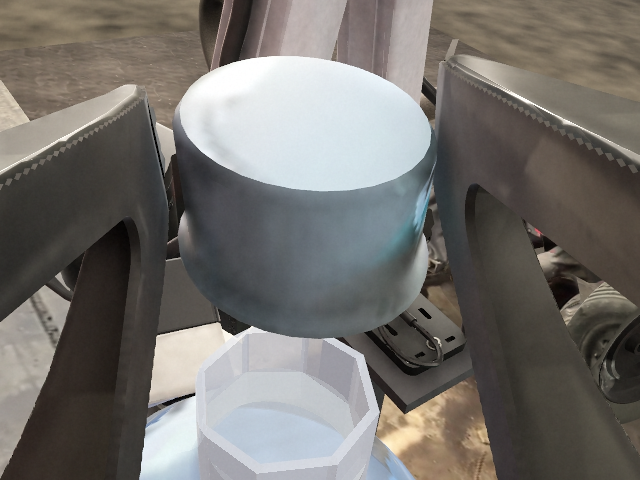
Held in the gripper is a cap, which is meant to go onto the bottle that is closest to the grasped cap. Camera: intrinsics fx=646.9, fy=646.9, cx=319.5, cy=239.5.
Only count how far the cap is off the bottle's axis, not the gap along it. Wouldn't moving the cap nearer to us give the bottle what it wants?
Yes
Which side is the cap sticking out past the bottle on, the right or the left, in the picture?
right
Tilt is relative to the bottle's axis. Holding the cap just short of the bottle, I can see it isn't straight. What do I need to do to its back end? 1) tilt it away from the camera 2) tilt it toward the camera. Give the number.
1
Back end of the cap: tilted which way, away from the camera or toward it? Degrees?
Toward the camera, 5°
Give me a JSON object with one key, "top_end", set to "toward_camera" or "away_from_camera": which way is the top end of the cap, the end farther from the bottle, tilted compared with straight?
{"top_end": "toward_camera"}
